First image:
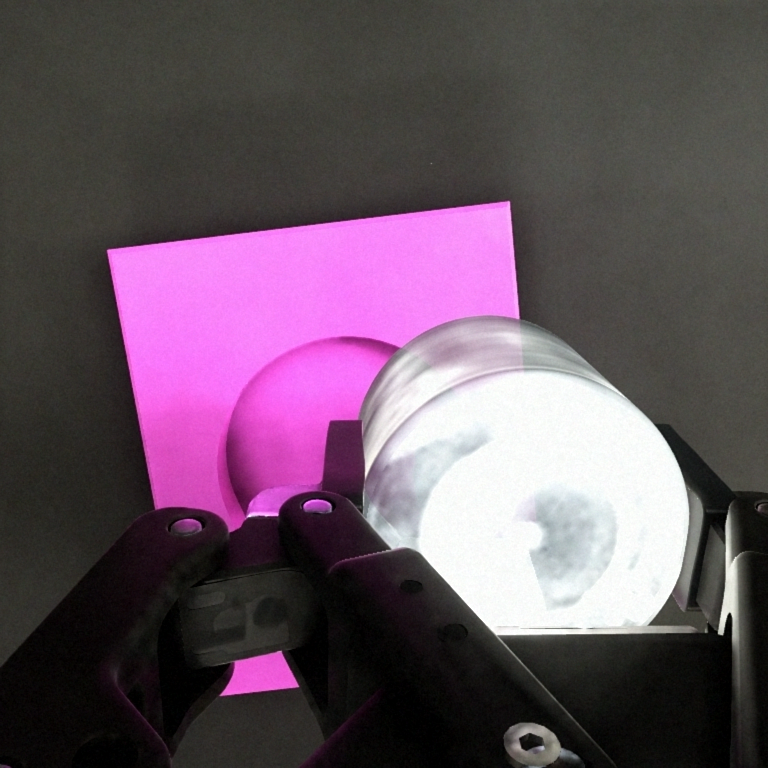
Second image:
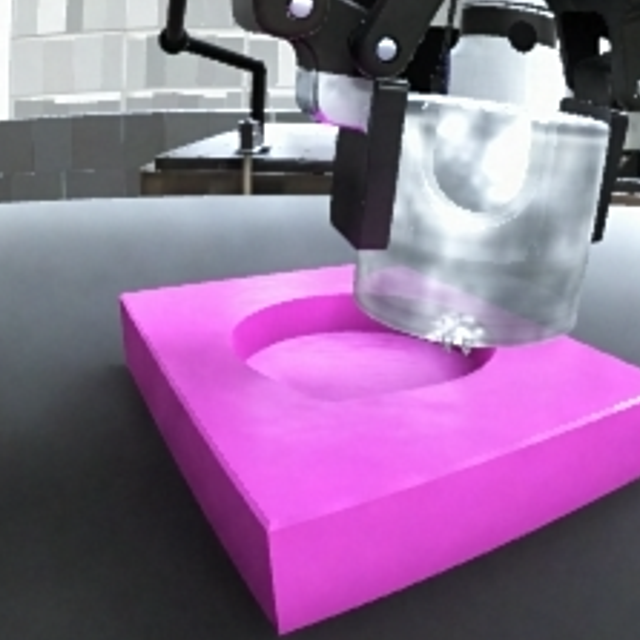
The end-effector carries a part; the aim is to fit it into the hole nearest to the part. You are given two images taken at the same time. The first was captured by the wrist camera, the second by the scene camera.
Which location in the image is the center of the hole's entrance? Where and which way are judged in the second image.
[360, 336]
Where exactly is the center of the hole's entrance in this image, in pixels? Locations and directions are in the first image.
[340, 473]
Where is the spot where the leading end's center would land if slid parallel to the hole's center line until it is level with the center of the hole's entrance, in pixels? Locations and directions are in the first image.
[473, 445]
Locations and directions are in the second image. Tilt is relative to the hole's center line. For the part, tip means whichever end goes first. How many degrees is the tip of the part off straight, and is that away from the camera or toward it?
3°, away from the camera
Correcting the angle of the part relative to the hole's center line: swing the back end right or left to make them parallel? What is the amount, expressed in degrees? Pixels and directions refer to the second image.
left, 3 degrees
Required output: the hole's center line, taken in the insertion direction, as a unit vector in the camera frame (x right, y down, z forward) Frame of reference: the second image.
[-0.07, 0.95, 0.31]
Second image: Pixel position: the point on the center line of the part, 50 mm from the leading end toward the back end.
[489, 106]
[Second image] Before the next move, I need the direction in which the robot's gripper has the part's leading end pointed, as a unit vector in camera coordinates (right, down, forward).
[-0.12, 0.93, 0.35]
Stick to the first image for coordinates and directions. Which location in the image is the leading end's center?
[475, 448]
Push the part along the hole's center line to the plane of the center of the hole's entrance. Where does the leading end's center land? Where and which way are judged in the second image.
[462, 313]
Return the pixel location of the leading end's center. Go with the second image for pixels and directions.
[463, 302]
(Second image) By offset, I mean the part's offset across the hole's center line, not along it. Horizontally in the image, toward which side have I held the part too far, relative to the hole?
The right.
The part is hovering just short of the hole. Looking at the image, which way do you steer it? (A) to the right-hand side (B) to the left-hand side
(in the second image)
B
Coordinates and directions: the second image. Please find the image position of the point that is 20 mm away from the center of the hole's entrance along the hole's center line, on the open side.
[363, 250]
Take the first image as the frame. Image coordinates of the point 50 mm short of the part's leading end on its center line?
[515, 547]
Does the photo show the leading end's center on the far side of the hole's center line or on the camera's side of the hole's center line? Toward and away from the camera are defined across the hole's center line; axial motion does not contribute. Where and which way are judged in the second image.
far side
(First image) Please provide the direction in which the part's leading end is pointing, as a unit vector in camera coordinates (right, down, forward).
[-0.03, -0.26, 0.96]
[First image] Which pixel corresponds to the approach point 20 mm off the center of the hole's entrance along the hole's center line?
[336, 502]
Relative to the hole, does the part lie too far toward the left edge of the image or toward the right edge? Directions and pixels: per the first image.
It lies too far toward the right edge.
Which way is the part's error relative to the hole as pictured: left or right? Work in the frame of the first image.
Right
